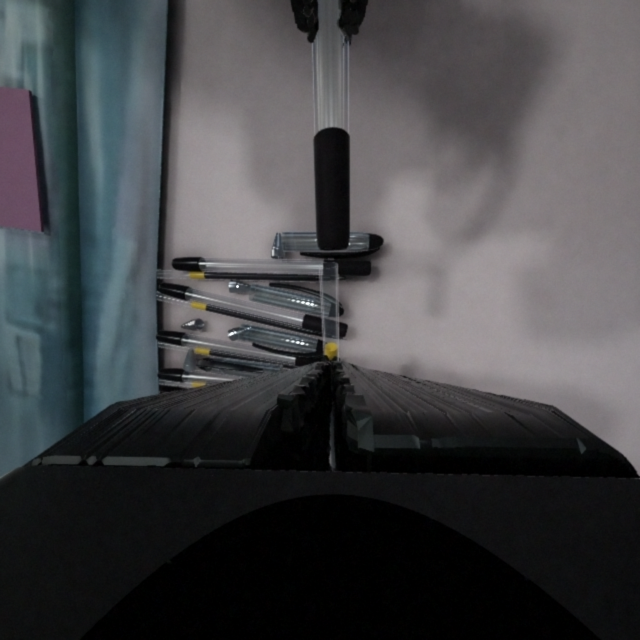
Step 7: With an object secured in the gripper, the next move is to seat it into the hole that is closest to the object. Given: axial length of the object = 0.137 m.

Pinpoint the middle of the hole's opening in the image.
(333, 248)

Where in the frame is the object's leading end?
(328, 264)

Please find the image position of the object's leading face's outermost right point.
(338, 264)

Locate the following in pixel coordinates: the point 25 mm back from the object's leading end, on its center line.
(330, 333)

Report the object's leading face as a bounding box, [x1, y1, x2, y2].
[318, 261, 338, 268]

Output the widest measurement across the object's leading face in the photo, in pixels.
19

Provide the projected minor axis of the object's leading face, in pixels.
7

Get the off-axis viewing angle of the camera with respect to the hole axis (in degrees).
87

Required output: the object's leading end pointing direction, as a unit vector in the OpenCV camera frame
[-0.05, -0.83, -0.55]

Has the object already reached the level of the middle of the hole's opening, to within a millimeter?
No

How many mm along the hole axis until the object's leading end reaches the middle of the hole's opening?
4 mm

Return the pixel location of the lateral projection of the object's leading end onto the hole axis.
(333, 264)

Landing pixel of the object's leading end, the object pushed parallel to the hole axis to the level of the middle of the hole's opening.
(327, 249)

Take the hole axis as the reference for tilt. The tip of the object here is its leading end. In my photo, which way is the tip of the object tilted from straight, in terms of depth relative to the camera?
Toward the camera

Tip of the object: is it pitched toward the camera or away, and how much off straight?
Toward, 20°

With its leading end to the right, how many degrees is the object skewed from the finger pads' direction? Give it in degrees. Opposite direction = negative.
0

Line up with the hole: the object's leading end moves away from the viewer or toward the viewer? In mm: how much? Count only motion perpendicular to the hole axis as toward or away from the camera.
Unclear from this view: somewhere between 6 mm toward and 16 mm away. I'd look again from closer, or from another side.
